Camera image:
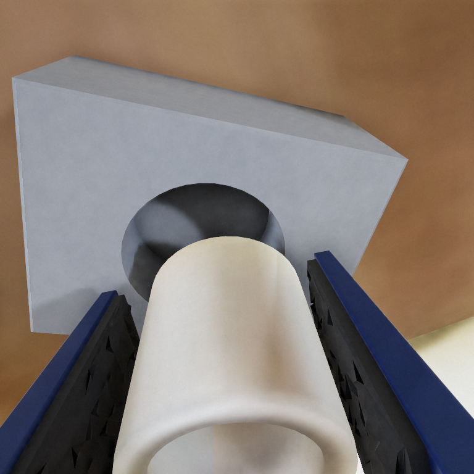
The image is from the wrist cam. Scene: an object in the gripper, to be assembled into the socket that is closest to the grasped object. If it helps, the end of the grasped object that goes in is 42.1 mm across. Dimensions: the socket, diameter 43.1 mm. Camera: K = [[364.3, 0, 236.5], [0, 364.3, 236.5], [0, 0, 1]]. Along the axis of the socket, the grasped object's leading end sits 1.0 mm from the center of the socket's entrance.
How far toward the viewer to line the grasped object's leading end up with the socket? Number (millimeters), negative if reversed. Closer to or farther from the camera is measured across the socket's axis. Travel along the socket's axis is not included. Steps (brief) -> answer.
Leading end at [226, 298], socket at [205, 258]
Gap along the axis ≈ 1.0 mm
Pushed straight in, it lands at [226, 296]
Its miss has a component of 39.4 px away from the viewer
Scale that way ≈ 2.86 px/mm
Offset = 39.4 / 2.86 = 13.8 mm
=> 13.8
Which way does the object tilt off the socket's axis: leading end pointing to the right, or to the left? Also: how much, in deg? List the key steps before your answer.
Leading end at [226, 298]
30 mm back along its center line: [232, 390]
If it were straight, that would be at [238, 390]
The difference has a component of 6.4 px to the left
At about 4.67 px/mm, that's 6.4 / 4.67 = 1.4 mm
Its back end leans asin(1.4 / 30) = 3° that way, so its leading end points to the right
=> Right, 3°
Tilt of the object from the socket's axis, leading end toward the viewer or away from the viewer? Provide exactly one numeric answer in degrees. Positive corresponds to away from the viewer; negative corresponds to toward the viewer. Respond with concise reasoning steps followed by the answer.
Leading end at [226, 298]
30 mm back along its center line: [232, 390]
If it were straight, that would be at [238, 390]
The difference has a component of 1.2 px toward the viewer
At about 2.93 px/mm, that's 1.2 / 2.93 = 0.4 mm
Its back end leans asin(0.4 / 30) = 1° that way, so its leading end points away from the viewer
=> 1
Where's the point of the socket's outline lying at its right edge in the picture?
[285, 250]
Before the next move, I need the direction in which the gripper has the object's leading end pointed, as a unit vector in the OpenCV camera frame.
[-0.06, -0.51, 0.86]
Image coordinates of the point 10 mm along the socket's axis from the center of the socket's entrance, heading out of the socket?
[206, 282]
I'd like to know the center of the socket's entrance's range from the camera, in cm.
9.8 cm
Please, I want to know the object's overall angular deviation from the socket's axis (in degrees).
3°
